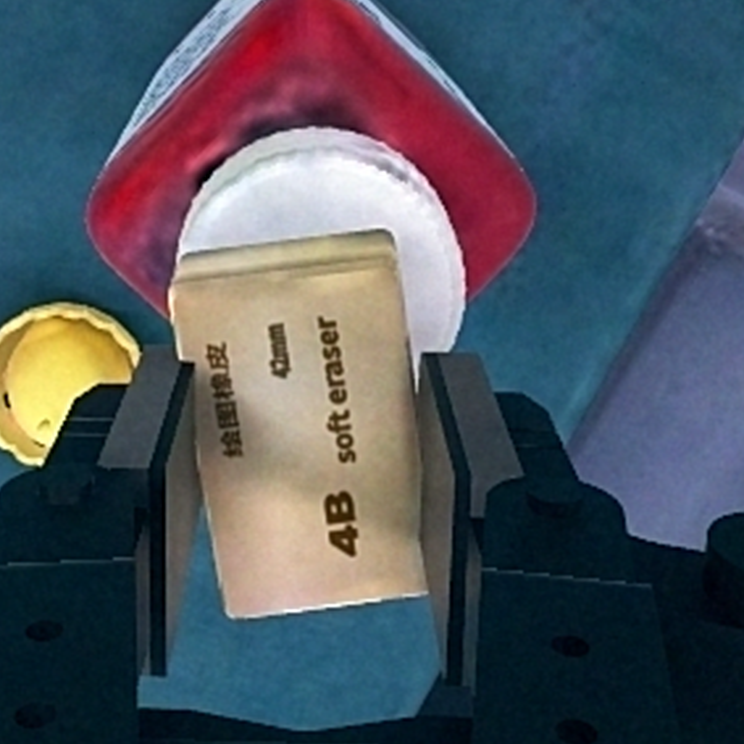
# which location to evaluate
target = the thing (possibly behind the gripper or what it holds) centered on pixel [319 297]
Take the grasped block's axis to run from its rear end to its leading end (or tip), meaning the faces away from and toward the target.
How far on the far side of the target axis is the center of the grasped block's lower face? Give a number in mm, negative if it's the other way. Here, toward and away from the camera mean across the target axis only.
9.4
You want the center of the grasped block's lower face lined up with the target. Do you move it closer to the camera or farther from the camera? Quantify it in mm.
9.4 mm closer
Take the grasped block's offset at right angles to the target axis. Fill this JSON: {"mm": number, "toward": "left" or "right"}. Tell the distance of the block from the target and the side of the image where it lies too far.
{"mm": 2.5, "toward": "left"}
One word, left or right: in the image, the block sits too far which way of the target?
left
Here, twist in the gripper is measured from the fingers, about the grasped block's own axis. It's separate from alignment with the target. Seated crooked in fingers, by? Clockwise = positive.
-9°
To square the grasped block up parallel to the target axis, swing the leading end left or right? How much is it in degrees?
2° left
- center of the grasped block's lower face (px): (309, 403)
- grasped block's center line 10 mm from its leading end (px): (308, 437)
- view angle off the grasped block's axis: 24°
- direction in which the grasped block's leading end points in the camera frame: [0.02, -0.24, 0.97]
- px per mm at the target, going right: 7.5
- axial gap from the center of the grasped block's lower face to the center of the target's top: 12.8 mm
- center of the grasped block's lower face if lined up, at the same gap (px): (323, 331)
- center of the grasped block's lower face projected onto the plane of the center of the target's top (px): (306, 365)
